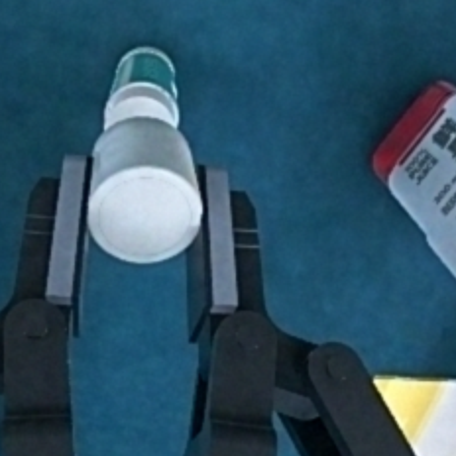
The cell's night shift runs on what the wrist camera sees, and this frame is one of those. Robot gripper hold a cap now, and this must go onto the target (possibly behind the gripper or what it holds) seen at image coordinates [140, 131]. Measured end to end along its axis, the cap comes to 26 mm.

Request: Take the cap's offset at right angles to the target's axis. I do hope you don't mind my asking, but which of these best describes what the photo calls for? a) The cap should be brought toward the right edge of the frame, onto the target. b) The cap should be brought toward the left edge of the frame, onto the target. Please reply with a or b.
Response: b
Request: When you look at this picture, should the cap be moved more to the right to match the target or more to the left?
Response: left
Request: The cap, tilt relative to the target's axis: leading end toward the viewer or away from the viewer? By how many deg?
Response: 8° toward
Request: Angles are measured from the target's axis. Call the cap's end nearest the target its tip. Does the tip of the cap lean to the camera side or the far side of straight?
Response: It leans to the camera side, by 8°.
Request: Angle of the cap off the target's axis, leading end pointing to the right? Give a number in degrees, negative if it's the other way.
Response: -4
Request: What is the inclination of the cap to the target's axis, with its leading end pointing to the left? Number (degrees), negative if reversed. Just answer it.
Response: 4
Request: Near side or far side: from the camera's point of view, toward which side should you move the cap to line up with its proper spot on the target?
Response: Far side
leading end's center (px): (141, 161)
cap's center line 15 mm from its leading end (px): (143, 192)
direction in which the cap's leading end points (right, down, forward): [-0.04, -0.53, 0.84]
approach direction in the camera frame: [0.02, -0.41, 0.91]
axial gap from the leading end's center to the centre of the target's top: 34.4 mm
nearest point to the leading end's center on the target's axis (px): (135, 171)
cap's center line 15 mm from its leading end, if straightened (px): (139, 184)
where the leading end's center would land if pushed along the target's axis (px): (144, 122)
